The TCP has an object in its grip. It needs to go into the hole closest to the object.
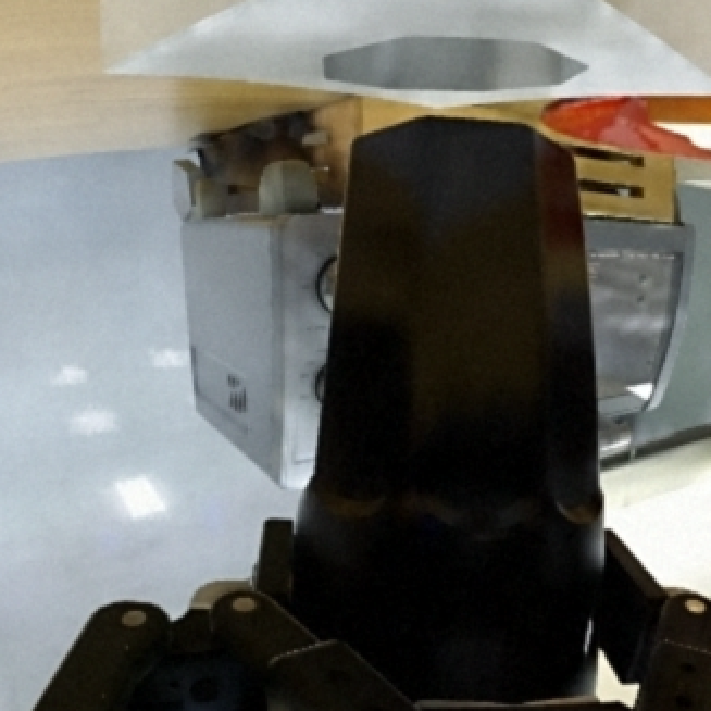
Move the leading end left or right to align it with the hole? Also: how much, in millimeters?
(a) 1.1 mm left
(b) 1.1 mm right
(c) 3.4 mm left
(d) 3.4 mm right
a

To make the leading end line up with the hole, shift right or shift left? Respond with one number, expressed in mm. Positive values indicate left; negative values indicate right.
1.1

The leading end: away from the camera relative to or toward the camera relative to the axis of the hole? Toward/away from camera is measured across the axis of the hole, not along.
away

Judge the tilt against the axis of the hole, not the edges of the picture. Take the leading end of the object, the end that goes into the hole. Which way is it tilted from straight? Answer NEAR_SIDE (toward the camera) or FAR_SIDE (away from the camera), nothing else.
FAR_SIDE

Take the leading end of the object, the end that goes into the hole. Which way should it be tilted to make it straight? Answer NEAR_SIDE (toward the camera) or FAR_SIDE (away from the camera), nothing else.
NEAR_SIDE

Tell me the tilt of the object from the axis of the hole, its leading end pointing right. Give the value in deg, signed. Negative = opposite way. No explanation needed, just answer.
0
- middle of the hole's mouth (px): [451, 68]
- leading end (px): [458, 157]
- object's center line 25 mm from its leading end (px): [459, 259]
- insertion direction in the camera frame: [-0.04, -0.93, -0.37]
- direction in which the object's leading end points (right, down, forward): [0.03, -0.99, -0.12]
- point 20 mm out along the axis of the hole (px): [453, 155]
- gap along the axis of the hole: 19.6 mm
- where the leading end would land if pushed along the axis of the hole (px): [456, 76]
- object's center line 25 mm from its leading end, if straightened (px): [459, 262]
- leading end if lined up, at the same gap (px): [453, 153]
